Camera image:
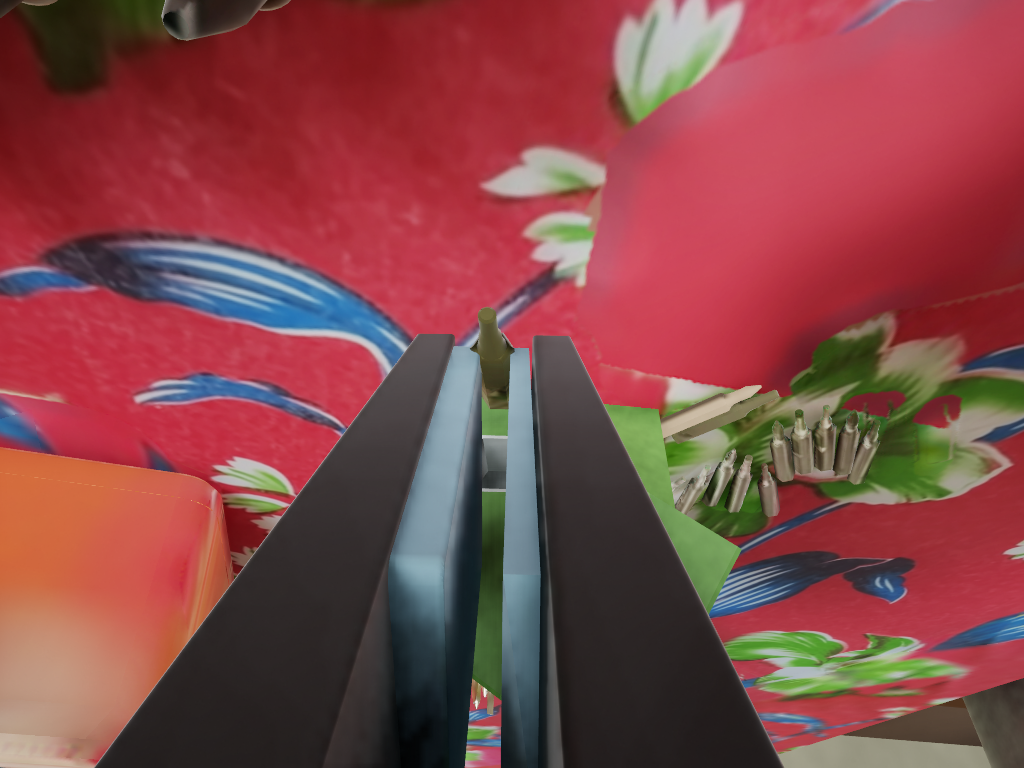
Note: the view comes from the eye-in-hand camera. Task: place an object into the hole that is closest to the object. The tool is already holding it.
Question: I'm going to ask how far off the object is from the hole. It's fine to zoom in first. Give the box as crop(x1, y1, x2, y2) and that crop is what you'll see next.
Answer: crop(370, 190, 740, 560)
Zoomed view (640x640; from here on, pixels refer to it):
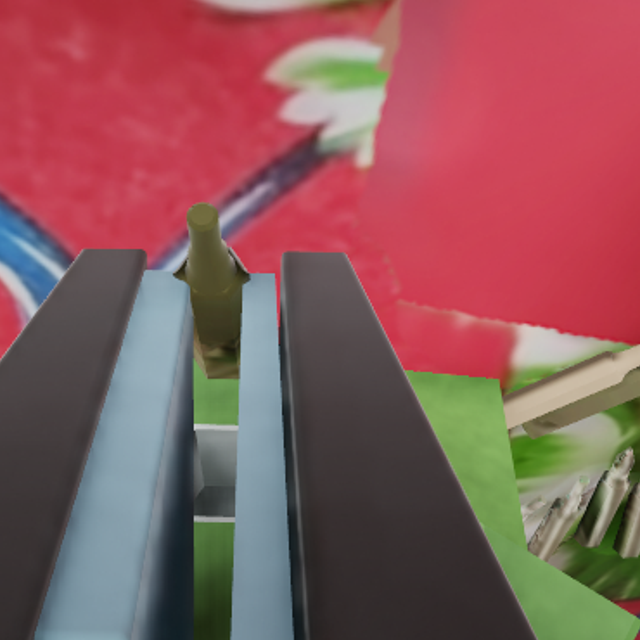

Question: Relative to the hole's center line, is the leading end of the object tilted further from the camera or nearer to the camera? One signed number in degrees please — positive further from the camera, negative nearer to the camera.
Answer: 8

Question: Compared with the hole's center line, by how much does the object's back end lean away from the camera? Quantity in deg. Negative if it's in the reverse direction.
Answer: -8

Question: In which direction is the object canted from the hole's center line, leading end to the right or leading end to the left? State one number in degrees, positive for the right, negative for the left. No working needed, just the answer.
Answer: 1

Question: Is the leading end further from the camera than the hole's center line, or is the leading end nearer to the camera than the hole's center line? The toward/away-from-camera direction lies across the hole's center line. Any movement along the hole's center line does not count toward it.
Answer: further

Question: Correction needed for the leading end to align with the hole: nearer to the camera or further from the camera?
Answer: nearer

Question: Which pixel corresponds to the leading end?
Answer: (224, 357)

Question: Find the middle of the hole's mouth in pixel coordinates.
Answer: (225, 472)

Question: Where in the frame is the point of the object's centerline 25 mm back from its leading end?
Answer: (202, 214)

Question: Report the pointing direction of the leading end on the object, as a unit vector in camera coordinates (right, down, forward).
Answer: [0.03, 0.33, 0.94]

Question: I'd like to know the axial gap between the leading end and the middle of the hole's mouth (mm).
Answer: 14.9 mm

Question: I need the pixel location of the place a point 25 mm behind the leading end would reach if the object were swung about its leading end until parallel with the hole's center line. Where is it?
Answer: (206, 159)

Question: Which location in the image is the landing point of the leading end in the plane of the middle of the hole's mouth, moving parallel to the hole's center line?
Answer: (230, 432)
